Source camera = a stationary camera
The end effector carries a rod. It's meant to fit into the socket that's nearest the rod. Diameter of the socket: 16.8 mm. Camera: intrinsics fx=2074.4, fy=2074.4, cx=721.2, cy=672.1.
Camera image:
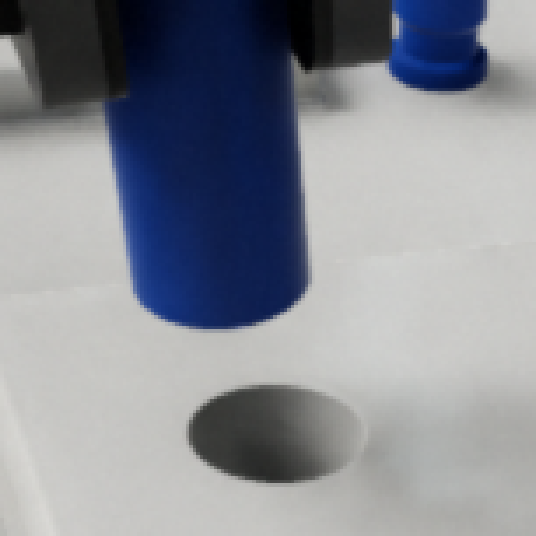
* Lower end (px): (222, 281)
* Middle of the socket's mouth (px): (277, 431)
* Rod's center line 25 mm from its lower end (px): (191, 31)
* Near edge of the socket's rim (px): (279, 482)
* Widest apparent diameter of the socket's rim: 177 px
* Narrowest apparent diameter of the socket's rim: 97 px
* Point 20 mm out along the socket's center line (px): (275, 249)
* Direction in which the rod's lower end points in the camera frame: [-0.07, 0.70, 0.71]
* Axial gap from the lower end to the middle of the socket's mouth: 0.016 m
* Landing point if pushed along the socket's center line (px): (226, 430)
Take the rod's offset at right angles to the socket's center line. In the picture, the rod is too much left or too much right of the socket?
Too much left
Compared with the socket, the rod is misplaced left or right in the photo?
Left
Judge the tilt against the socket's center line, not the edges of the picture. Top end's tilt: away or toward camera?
toward
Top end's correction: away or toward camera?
away
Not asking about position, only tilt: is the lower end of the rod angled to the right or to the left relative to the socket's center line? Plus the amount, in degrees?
Right, 4 degrees
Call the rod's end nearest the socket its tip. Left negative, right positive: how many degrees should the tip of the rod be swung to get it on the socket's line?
-4°
